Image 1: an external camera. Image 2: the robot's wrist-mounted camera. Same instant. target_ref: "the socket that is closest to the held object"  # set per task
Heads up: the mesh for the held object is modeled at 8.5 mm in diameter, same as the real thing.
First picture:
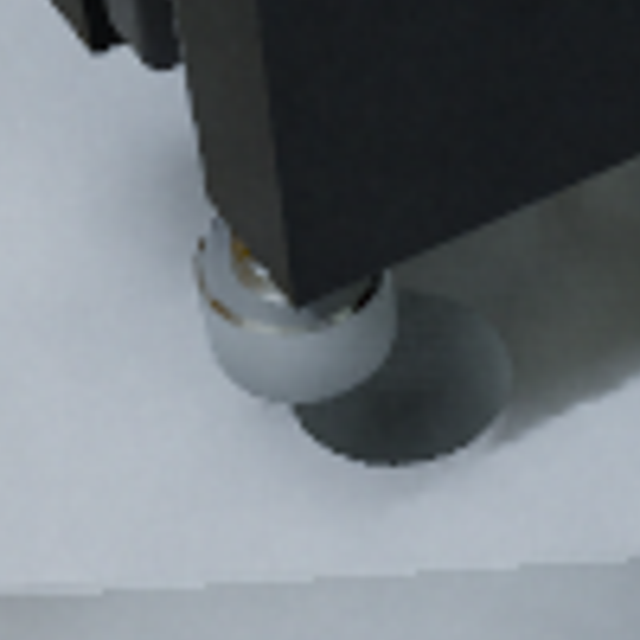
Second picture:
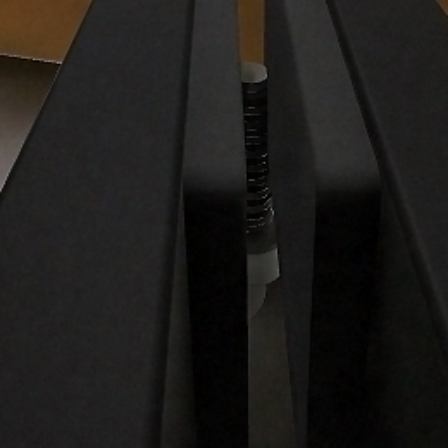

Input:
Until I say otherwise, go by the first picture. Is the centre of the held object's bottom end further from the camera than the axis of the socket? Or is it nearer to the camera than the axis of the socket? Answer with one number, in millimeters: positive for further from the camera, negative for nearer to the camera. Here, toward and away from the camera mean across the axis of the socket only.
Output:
2.1
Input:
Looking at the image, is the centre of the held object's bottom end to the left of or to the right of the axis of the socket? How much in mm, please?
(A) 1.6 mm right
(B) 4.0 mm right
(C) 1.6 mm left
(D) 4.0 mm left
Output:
D
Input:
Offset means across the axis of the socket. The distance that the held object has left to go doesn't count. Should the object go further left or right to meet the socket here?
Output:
right
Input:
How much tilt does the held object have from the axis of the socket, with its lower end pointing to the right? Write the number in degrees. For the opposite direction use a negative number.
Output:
-0.2
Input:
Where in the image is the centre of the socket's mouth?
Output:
(398, 376)
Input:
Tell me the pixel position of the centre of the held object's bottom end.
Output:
(303, 334)
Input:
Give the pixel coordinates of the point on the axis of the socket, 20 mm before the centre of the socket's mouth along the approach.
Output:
(362, 51)
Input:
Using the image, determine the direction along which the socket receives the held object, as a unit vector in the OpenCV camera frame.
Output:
[0.03, 0.57, 0.82]
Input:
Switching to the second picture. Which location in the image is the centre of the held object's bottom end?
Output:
(252, 255)
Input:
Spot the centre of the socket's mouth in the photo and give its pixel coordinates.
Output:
(222, 283)
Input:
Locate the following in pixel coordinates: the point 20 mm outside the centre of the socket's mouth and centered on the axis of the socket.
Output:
(222, 146)
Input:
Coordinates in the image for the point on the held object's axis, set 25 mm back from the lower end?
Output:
(251, 80)
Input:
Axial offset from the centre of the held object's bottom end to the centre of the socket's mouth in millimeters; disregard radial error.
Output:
1.2 mm
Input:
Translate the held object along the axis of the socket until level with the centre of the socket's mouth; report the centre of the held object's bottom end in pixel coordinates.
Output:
(252, 263)
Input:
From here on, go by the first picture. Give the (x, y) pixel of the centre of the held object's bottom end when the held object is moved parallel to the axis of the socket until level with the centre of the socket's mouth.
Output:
(305, 351)
